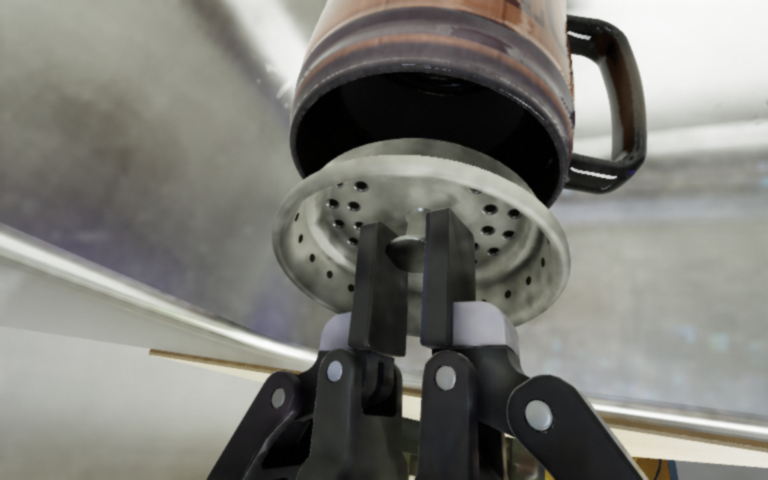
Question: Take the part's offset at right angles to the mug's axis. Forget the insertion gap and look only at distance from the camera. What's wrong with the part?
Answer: Too far from the camera.

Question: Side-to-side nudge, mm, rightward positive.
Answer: -1.5 mm

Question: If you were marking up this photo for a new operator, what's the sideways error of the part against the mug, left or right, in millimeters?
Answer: Right, 1.5 mm

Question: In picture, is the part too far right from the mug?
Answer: Yes

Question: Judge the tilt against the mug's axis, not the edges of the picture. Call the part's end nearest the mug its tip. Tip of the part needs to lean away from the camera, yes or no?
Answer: No
